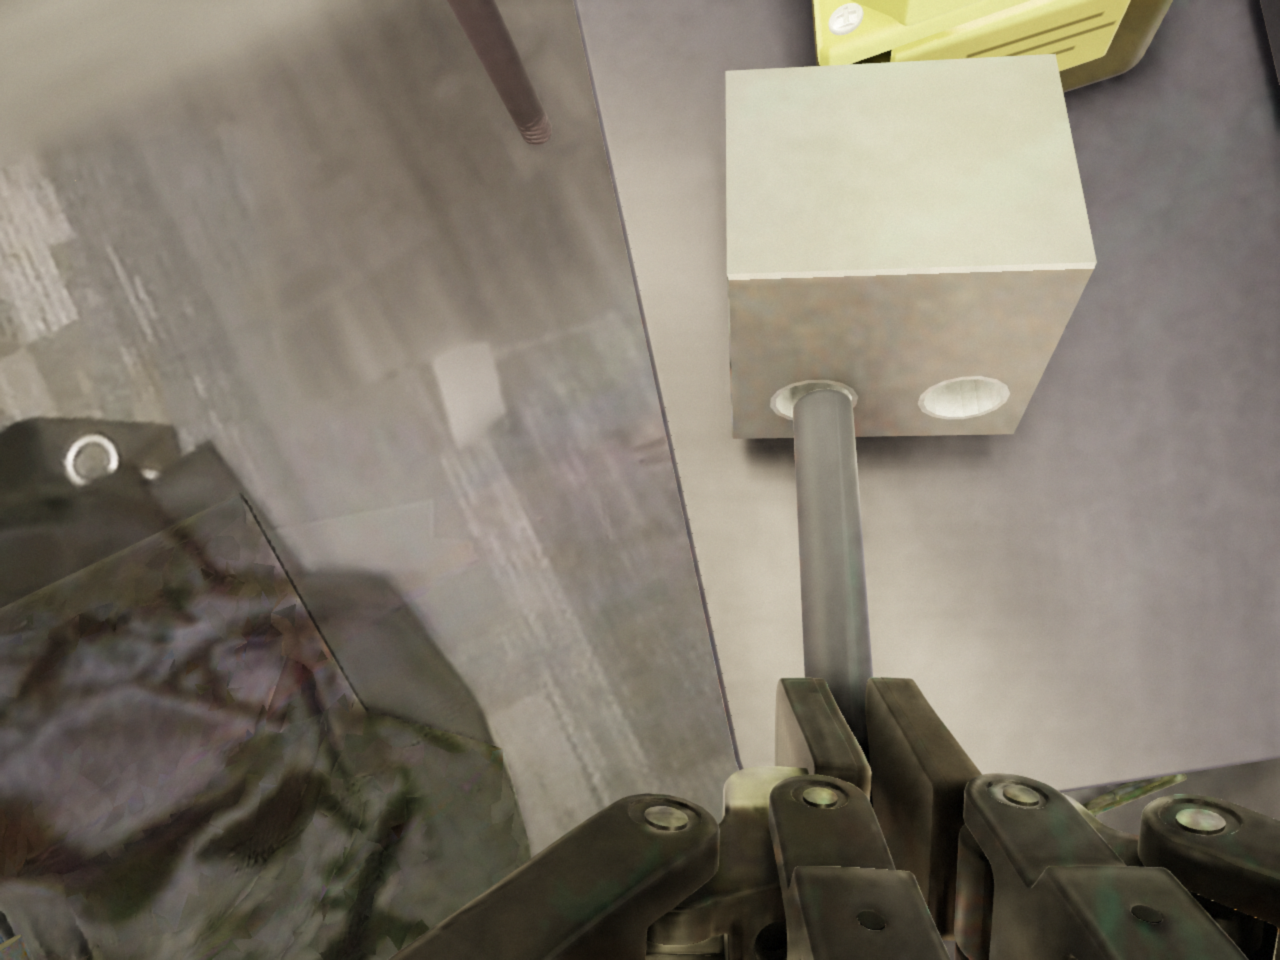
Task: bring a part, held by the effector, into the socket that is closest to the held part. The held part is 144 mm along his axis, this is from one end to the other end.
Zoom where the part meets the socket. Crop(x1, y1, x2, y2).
crop(660, 330, 930, 600)
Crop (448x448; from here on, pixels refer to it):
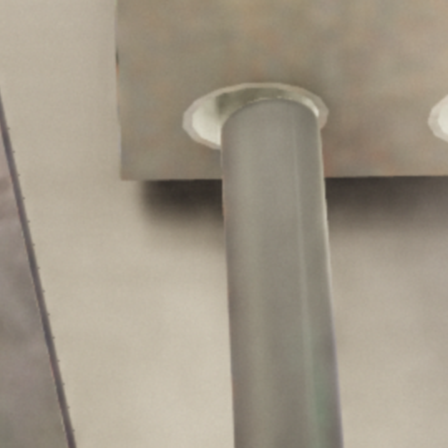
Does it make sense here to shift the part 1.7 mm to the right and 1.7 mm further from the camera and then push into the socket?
No. That move goes the wrong way. Move the part 1.7 mm to the left and 1.7 mm further from the camera. Then push it straight in.
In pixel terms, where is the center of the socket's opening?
(254, 118)
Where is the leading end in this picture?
(269, 114)
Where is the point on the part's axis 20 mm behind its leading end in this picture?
(279, 271)
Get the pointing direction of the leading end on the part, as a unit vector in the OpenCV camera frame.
[0.02, -0.89, 0.45]
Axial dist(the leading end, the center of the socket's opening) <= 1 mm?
Yes
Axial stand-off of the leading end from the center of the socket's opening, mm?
0.6 mm
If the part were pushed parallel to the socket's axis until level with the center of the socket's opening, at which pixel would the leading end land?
(269, 110)
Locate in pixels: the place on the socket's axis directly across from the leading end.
(255, 123)
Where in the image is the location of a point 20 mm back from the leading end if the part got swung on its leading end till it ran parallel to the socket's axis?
(278, 272)
